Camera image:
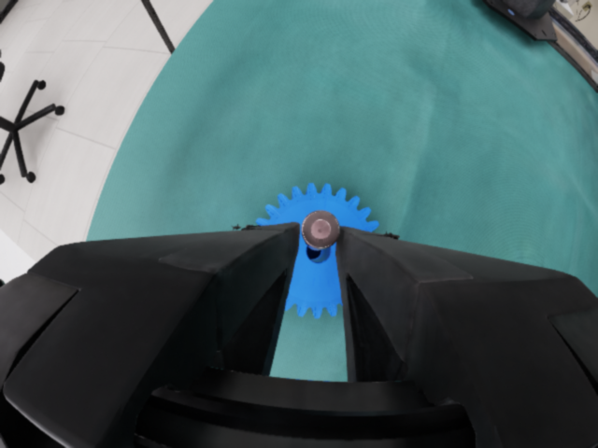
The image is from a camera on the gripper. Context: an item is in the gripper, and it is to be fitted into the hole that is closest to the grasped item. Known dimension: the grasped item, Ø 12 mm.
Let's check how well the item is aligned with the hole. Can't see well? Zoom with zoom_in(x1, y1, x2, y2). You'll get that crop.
zoom_in(260, 180, 360, 280)
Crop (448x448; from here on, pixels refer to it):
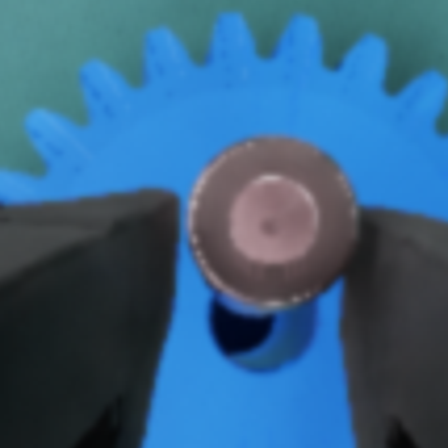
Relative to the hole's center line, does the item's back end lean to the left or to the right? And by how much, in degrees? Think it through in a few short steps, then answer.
Leading end at [256, 260]
50 mm back along its center line: [273, 220]
If it were straight, that would be at [332, 233]
The difference has a component of 58.6 px to the left
At about 14.59 px/mm, that's 58.6 / 14.59 = 4.0 mm
Its back end leans asin(4.0 / 50) = 5° that way, so its leading end points to the right
Answer: 5° left
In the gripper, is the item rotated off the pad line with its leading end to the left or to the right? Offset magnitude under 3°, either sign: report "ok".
ok
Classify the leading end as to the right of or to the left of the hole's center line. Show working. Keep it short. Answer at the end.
Leading end at [256, 260], hole at [264, 316]
Gap along the axis ≈ 26.6 mm
Pushed straight in, it lands at [235, 267]
Its miss has a component of 28.3 px to the left
Scale that way ≈ 7.66 px/mm
Offset = 28.3 / 7.66 = 3.7 mm
Answer: Left
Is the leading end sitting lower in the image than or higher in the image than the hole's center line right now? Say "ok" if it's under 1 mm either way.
Higher
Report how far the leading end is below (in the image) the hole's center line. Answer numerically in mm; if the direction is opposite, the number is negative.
-6.4
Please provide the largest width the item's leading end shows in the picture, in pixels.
111
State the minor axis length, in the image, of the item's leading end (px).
110
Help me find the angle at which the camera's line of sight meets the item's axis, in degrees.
3
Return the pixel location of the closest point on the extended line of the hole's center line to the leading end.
[290, 319]
